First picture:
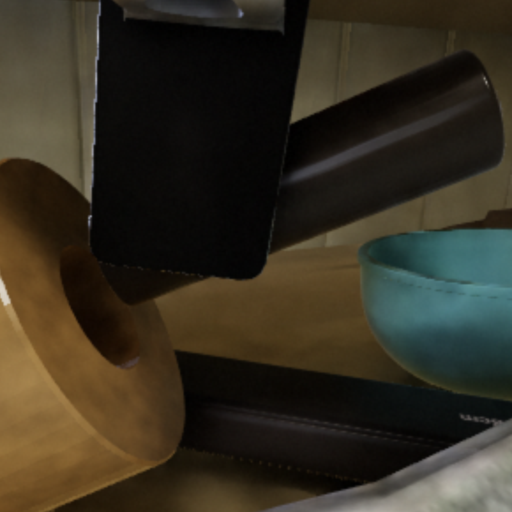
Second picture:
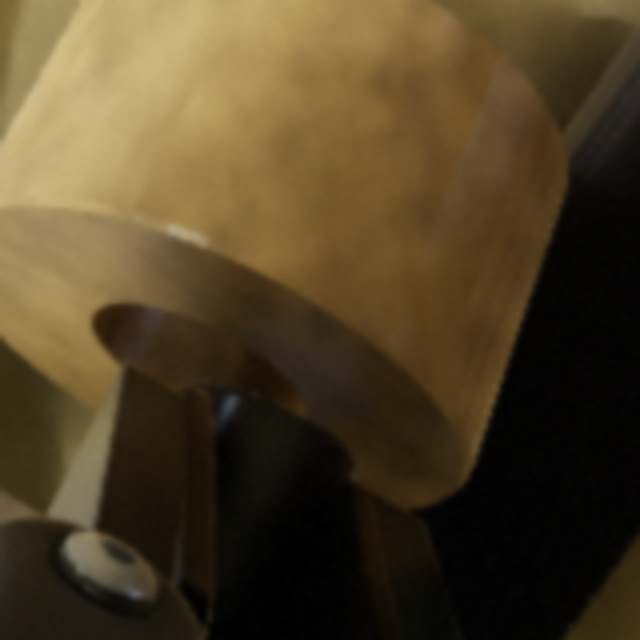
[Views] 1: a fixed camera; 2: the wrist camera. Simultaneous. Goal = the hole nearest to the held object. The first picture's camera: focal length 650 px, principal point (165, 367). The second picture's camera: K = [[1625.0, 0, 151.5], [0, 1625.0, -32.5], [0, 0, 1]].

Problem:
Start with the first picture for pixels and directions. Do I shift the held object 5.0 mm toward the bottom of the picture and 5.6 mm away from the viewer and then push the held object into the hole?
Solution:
No. That move goes the wrong way. Swing the held object's rear end 6 deg toward the top of the picture and 2 deg toward the viewer, pivoting on its leading end. Move the held object 5.0 mm toward the bottom of the picture and 5.6 mm toward the viewer. Then push it straight in.
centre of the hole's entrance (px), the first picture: (102, 307)
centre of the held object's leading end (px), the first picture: (108, 261)
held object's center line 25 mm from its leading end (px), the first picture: (281, 190)
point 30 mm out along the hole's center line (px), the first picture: (312, 195)
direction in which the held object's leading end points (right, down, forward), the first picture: [-0.91, 0.32, 0.28]
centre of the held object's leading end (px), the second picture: (274, 415)
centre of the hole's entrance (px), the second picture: (196, 368)
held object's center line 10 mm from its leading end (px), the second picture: (221, 542)
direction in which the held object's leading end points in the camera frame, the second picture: [0.41, -0.80, 0.43]
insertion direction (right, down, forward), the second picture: [0.41, -0.74, 0.53]
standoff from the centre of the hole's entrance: 1.9 mm
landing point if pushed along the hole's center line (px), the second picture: (283, 393)
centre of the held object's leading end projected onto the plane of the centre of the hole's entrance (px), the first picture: (97, 267)

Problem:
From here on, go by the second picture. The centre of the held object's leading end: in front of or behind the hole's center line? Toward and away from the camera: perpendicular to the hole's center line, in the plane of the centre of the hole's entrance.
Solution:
in front

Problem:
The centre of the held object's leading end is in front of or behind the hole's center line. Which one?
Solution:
in front
